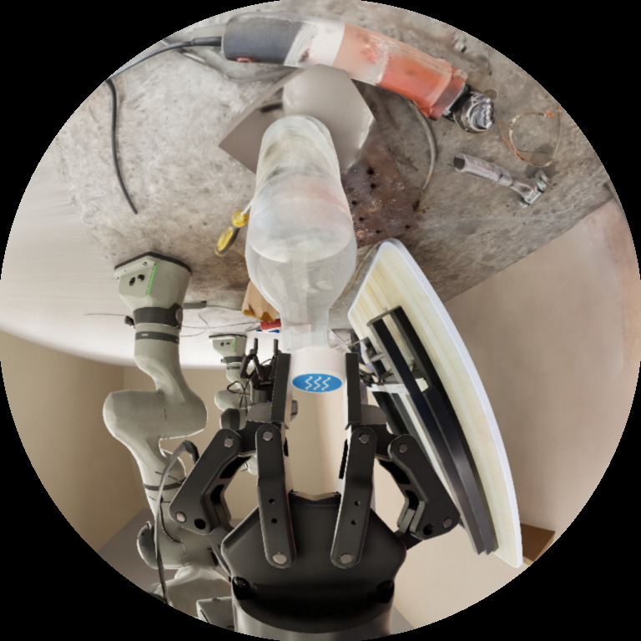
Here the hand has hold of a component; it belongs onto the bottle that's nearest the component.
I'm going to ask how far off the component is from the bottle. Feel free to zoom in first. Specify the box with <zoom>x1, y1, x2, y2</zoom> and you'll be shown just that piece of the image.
<zoom>250, 280, 380, 410</zoom>
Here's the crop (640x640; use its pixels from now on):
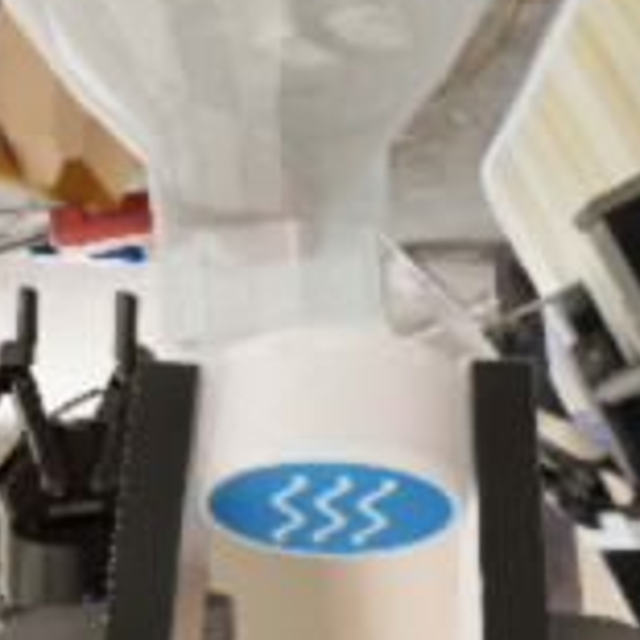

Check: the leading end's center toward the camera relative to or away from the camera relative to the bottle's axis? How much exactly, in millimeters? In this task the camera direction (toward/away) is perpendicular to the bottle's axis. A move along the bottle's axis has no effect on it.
Can't tell exactly from this view: probably between 4.0 mm toward and 9.0 mm away. I'd look again from closer, or from another side.

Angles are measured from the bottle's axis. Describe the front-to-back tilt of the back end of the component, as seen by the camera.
Leaning toward the camera

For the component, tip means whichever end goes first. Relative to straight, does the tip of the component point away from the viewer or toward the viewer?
away
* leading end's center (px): (335, 399)
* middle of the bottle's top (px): (279, 338)
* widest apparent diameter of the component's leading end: 277 px
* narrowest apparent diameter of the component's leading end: 130 px
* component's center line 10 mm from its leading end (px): (332, 479)
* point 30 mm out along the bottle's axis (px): (303, 607)
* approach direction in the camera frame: [-0.09, -0.96, 0.27]
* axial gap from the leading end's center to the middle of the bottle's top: 6.9 mm
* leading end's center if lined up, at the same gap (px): (284, 400)
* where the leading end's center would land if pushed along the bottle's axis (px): (329, 340)
